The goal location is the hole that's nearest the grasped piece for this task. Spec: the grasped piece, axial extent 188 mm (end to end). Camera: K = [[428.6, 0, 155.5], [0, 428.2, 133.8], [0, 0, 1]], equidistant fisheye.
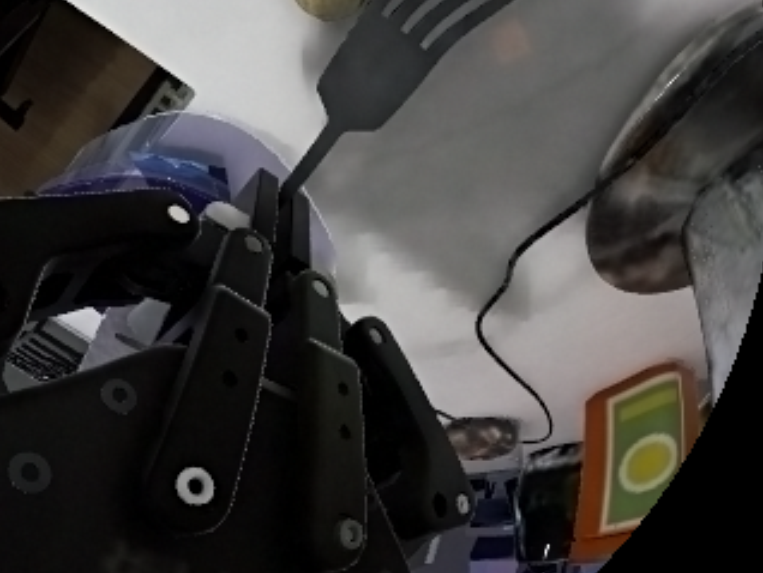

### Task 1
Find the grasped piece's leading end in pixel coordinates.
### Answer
(141, 335)
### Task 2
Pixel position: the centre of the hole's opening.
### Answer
(138, 346)
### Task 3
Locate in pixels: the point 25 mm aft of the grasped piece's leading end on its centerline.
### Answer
(168, 310)
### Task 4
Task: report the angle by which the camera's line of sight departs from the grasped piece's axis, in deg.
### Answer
37.4°
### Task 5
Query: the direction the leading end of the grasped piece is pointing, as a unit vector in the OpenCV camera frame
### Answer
[-0.46, 0.73, 0.50]
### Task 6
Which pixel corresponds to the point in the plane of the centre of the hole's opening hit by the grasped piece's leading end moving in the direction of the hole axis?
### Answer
(139, 337)
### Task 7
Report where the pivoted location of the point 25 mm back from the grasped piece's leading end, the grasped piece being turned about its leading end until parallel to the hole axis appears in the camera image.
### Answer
(154, 321)
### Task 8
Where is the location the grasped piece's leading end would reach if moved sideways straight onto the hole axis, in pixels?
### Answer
(140, 344)
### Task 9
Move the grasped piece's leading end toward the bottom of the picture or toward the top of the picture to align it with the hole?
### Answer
down
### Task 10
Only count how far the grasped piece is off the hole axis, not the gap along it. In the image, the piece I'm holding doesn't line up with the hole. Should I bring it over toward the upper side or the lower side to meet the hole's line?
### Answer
lower
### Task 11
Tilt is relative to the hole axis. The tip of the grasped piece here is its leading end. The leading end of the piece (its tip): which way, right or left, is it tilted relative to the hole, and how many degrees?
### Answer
Left, 14.3°
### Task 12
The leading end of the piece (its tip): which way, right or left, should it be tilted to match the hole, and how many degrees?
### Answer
Right, 14.3°
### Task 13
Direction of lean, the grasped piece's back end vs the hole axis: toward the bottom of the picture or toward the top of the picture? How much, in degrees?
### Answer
up, 13.5°
